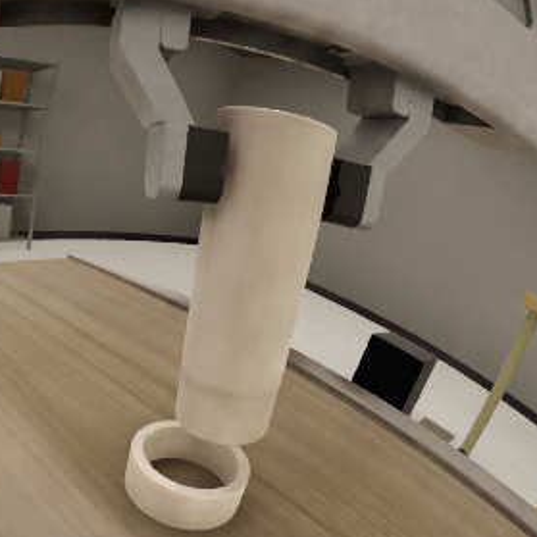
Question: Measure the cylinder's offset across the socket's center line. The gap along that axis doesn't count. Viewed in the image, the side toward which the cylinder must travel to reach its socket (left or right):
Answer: Left
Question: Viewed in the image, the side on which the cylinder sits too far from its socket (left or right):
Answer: Right
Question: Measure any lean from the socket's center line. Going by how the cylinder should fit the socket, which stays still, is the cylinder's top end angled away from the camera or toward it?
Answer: The top end is angled 3 degrees toward the camera.
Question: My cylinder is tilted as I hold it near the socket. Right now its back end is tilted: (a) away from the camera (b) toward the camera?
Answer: b
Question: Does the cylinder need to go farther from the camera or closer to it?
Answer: Closer to the camera, by 2.1 mm.
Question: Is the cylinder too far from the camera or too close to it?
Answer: Too far from the camera, by 2.1 mm.
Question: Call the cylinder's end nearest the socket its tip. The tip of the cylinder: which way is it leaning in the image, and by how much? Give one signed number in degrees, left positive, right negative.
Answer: -5°
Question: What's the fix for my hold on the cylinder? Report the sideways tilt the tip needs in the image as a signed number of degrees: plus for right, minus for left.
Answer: -5°
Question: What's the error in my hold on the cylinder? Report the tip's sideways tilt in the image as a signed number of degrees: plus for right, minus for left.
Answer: 5°
